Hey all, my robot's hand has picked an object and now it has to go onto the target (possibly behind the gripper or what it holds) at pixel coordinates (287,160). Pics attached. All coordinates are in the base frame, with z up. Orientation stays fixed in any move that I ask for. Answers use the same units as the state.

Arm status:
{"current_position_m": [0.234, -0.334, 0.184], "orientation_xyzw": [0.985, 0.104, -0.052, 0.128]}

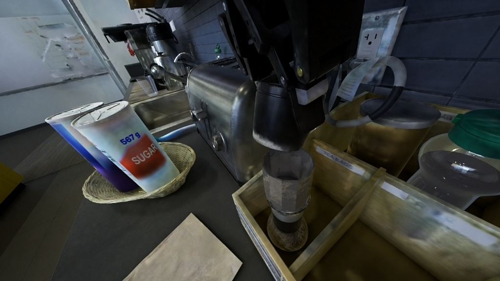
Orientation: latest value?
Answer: [0.985, 0.104, -0.052, 0.128]

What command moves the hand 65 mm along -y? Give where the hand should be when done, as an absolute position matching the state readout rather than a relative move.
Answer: [0.234, -0.399, 0.184]
